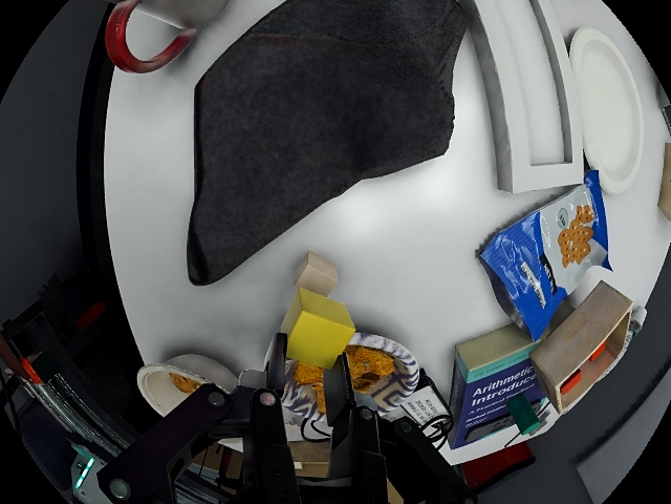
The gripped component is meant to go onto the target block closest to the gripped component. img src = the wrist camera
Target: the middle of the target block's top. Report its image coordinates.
(315, 284)
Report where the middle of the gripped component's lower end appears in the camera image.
(312, 315)
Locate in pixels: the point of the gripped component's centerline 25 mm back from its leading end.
(315, 339)
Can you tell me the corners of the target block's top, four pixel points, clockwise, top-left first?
(307, 264), (338, 281), (323, 302), (292, 286)
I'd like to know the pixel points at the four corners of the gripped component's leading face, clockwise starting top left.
(298, 286), (345, 304), (324, 341), (280, 326)
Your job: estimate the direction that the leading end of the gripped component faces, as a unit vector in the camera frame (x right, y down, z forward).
[-0.14, -0.26, 0.95]
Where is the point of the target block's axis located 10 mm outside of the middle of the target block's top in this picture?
(314, 291)
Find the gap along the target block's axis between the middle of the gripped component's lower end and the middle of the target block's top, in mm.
42.4 mm
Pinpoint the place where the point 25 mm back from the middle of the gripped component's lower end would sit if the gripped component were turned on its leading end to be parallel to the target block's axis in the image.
(309, 343)
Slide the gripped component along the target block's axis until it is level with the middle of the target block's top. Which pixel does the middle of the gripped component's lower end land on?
(315, 281)
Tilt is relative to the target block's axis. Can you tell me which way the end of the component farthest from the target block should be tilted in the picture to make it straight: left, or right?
Left
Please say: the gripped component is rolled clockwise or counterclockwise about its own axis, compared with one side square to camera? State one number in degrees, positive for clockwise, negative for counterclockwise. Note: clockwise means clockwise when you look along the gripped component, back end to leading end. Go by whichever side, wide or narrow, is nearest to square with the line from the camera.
30
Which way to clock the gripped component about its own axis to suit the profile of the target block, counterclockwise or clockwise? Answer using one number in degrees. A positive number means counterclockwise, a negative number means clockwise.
-6
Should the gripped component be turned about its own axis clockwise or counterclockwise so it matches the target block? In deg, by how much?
clockwise, 6°
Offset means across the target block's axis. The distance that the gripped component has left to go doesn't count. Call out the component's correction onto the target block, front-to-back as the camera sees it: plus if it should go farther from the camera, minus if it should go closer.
+2.2 mm
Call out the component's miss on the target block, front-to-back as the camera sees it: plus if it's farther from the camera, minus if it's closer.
-2.2 mm
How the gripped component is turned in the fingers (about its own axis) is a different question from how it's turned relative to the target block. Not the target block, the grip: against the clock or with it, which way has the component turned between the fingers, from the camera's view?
with
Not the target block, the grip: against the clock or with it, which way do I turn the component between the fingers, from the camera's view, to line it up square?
against
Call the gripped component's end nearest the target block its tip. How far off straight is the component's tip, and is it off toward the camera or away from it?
7°, away from the camera
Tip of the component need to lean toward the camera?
Yes
